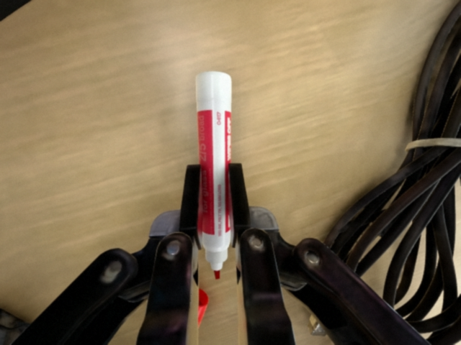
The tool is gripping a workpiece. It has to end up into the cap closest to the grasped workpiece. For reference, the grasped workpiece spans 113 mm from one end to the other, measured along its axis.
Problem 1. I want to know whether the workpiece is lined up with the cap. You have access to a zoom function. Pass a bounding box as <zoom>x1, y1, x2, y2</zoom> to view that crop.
<zoom>120, 185, 280, 345</zoom>
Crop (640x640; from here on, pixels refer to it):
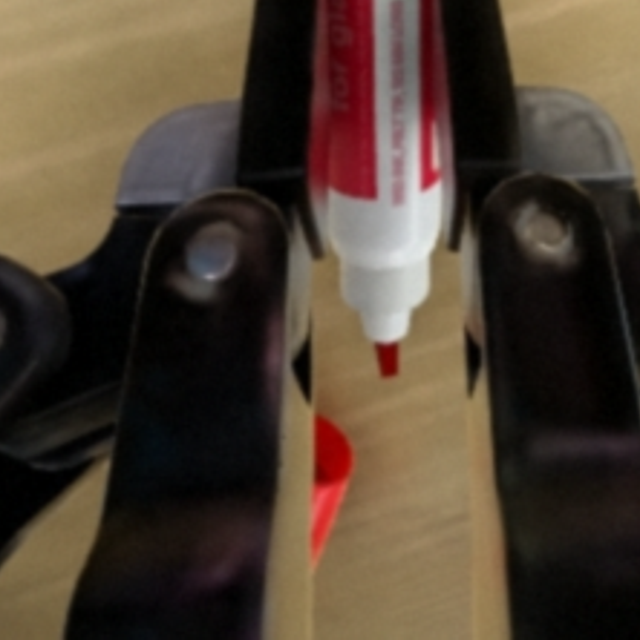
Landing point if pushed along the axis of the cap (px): (309, 539)

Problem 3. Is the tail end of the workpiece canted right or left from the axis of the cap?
Left
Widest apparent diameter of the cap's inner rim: 80 px
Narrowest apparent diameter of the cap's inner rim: 61 px
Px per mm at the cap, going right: 5.8

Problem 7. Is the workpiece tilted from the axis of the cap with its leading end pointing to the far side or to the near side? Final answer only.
Far side

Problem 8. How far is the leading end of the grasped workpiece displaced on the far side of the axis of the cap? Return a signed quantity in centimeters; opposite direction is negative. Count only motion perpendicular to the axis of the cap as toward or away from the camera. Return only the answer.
-1.59

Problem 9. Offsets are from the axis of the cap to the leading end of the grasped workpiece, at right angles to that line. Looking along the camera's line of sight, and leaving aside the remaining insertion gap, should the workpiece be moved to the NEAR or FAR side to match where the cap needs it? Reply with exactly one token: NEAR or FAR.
FAR
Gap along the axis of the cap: 3.08 cm
